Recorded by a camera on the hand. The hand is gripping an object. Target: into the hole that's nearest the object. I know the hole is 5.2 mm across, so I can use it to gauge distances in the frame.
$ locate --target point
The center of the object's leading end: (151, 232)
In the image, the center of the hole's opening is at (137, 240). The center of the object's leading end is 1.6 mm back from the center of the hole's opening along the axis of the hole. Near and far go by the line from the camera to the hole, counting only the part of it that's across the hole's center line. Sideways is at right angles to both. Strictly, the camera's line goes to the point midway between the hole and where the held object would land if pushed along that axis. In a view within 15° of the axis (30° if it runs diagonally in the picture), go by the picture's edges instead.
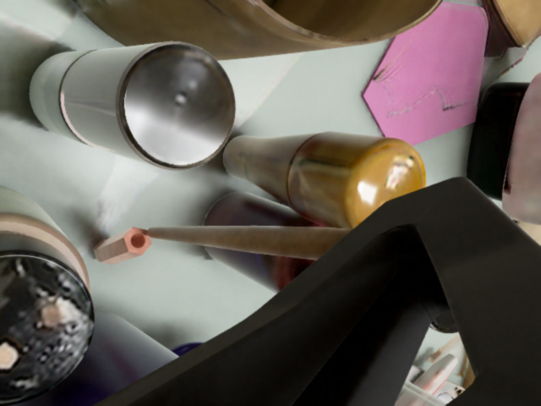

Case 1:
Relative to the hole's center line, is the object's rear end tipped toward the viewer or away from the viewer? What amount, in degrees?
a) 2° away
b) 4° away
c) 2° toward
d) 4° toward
d
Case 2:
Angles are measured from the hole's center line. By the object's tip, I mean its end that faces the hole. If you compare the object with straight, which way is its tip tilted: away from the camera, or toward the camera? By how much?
Away from the camera, 4 degrees
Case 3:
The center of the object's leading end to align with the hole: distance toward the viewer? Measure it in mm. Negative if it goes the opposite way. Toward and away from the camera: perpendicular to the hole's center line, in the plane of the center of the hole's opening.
5.1
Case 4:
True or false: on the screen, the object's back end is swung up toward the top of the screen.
False
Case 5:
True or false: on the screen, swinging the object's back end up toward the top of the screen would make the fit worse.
False
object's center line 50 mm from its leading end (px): (205, 235)
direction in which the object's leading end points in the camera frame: [-0.49, 0.02, 0.87]
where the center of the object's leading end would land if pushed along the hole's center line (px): (149, 232)
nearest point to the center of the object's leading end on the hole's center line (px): (139, 240)
